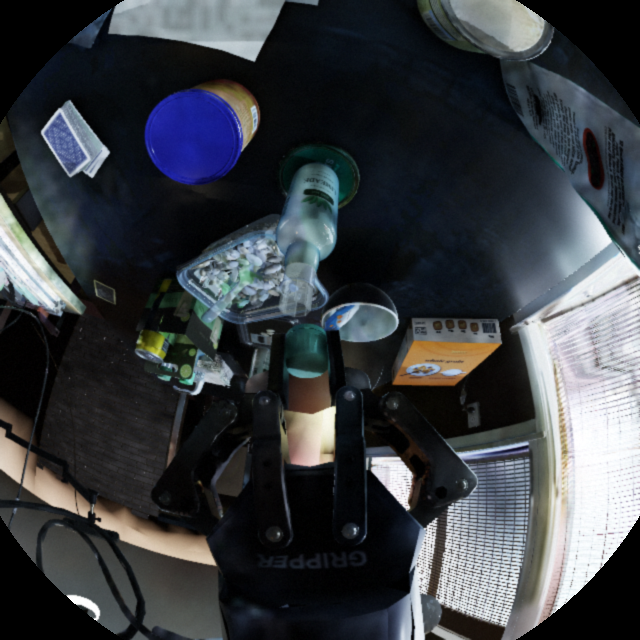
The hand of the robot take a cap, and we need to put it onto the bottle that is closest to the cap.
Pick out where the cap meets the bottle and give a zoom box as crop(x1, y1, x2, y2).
crop(240, 280, 360, 400)
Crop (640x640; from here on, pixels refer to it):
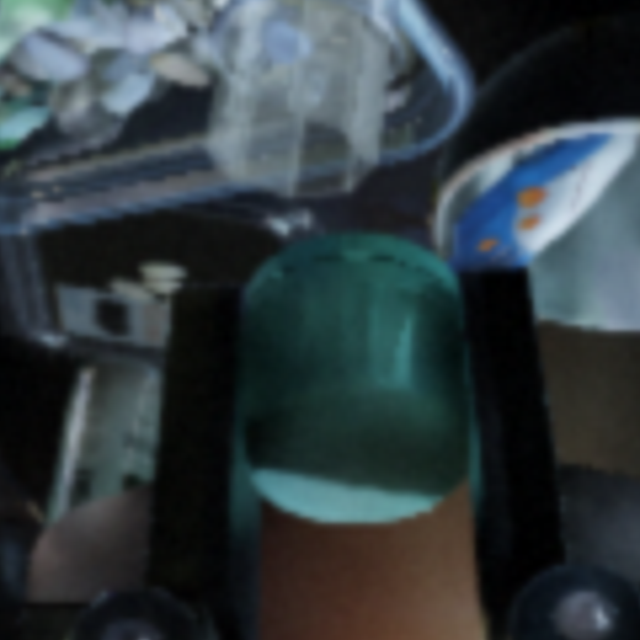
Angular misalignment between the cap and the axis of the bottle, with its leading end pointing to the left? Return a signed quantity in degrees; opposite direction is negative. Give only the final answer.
5
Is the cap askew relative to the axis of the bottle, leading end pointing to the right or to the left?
Left
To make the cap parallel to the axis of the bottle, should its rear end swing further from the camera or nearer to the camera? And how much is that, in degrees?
16 degrees further
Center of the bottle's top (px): [289, 155]
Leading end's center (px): [353, 309]
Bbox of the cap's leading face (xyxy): [242, 230, 464, 378]
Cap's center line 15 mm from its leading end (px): [356, 415]
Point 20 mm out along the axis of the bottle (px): [267, 306]
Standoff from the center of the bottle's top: 19.0 mm
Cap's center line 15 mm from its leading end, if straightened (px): [339, 433]
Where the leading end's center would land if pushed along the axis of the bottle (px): [370, 165]
